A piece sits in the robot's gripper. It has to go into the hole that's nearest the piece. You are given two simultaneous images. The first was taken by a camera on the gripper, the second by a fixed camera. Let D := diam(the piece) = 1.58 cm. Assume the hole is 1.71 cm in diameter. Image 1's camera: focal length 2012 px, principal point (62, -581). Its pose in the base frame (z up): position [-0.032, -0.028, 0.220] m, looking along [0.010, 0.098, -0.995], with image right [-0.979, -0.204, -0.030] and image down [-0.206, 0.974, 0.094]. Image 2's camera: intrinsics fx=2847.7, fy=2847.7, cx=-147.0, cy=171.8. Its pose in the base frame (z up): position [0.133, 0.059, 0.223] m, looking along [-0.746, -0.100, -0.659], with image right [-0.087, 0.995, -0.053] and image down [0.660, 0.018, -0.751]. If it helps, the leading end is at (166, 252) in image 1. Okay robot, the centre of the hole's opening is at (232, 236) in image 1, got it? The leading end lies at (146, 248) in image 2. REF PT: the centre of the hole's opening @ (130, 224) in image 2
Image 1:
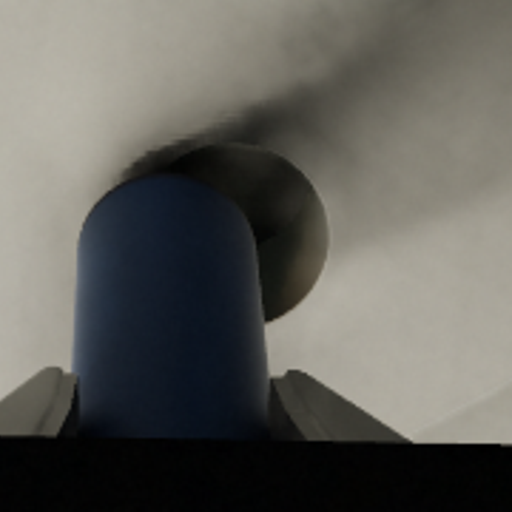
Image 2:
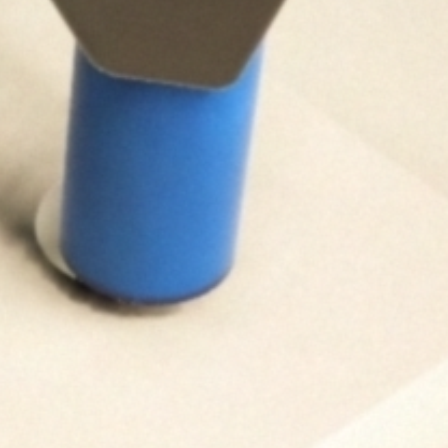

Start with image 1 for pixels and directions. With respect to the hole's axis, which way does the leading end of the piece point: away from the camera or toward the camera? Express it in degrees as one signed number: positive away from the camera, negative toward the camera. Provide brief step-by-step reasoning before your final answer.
Leading end at (166, 252)
20 mm back along its center line: (170, 396)
If it were straight, that would be at (172, 380)
The difference has a component of 16.5 px away from the camera
At about 12.1 px/mm, that's 16.5 / 12.1 = 1.4 mm
Its back end leans asin(1.4 / 20) = 4° that way, so its leading end points toward the camera
Answer: -4

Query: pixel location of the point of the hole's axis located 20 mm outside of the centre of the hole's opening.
(245, 361)

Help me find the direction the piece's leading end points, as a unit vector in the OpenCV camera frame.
[0.04, -0.16, 0.99]

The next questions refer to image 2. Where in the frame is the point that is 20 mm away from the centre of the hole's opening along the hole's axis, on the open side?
(133, 54)

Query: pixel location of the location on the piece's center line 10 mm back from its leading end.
(156, 163)

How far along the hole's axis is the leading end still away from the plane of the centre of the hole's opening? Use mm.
2.4 mm

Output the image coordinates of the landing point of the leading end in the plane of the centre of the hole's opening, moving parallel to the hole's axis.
(145, 267)

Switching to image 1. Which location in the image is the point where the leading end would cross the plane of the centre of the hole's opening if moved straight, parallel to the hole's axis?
(165, 238)

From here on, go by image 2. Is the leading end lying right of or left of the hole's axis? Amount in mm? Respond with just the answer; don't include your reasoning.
Right, 1.4 mm

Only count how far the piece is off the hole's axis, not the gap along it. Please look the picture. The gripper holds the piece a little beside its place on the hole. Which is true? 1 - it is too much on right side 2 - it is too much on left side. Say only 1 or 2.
1
